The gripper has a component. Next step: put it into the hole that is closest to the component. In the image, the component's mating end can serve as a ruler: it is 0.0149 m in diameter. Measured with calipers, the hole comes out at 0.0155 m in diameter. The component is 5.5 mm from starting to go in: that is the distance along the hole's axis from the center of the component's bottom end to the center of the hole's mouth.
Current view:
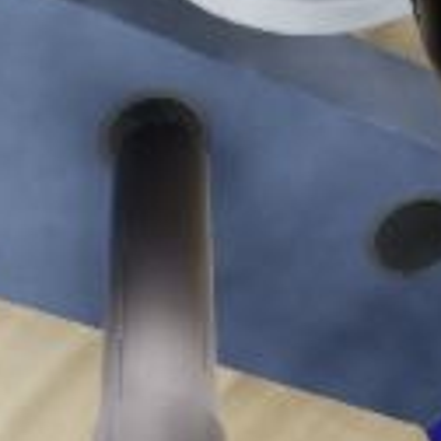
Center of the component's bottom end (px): (160, 159)
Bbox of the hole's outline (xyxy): [106, 96, 202, 180]
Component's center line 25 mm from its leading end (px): (159, 253)
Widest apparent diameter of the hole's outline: 98 px
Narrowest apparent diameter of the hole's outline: 81 px
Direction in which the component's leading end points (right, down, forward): [0.02, -0.63, 0.78]
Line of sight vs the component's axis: 33°
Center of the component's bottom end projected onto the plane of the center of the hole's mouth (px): (154, 140)
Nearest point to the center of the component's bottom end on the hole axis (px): (160, 158)
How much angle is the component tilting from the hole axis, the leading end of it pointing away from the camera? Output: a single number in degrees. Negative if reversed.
3
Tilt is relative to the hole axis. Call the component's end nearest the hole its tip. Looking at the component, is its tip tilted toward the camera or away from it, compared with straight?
away
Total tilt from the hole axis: 10°
